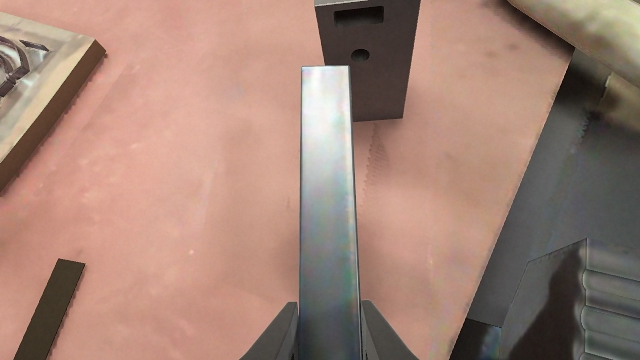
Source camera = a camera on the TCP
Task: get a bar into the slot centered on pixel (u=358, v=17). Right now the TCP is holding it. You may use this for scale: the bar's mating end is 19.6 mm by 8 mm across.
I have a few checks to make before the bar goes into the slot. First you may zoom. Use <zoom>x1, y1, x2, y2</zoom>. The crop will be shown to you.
<zoom>190, 0, 520, 330</zoom>
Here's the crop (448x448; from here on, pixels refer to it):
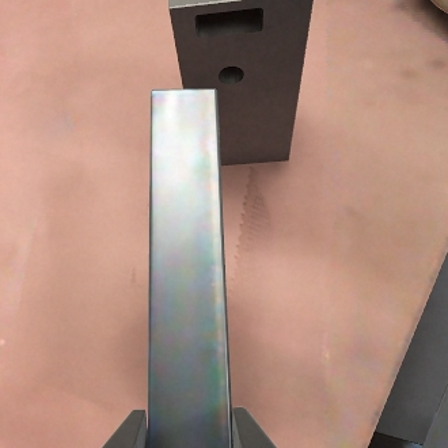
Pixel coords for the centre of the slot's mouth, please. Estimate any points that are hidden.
(229, 23)
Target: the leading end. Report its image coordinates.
(184, 95)
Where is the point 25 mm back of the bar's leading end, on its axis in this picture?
(185, 170)
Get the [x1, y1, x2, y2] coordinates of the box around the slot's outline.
[194, 7, 263, 38]
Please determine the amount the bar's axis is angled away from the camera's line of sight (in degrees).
54°
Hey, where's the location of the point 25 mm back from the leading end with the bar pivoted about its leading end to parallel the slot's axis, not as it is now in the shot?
(185, 167)
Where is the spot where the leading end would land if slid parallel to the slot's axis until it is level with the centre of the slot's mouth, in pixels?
(183, 36)
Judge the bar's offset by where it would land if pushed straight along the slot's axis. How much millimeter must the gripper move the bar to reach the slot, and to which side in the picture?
14.4 mm to the right
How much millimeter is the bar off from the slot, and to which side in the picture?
14.4 mm to the left
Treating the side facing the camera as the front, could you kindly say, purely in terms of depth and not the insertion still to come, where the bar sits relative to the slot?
Behind it
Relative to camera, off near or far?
Far
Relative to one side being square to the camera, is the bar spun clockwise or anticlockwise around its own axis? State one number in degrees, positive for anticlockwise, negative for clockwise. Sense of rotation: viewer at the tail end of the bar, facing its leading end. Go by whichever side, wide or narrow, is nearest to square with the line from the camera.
-1
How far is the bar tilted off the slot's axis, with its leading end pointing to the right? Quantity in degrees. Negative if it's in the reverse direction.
0
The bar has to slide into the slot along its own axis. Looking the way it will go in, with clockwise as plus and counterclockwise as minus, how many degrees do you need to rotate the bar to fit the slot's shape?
-7°
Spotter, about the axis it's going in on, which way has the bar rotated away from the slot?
Clockwise
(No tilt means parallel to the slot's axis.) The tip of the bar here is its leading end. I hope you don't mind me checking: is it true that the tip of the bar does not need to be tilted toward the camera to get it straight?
Yes
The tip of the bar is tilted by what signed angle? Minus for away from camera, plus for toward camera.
+4°
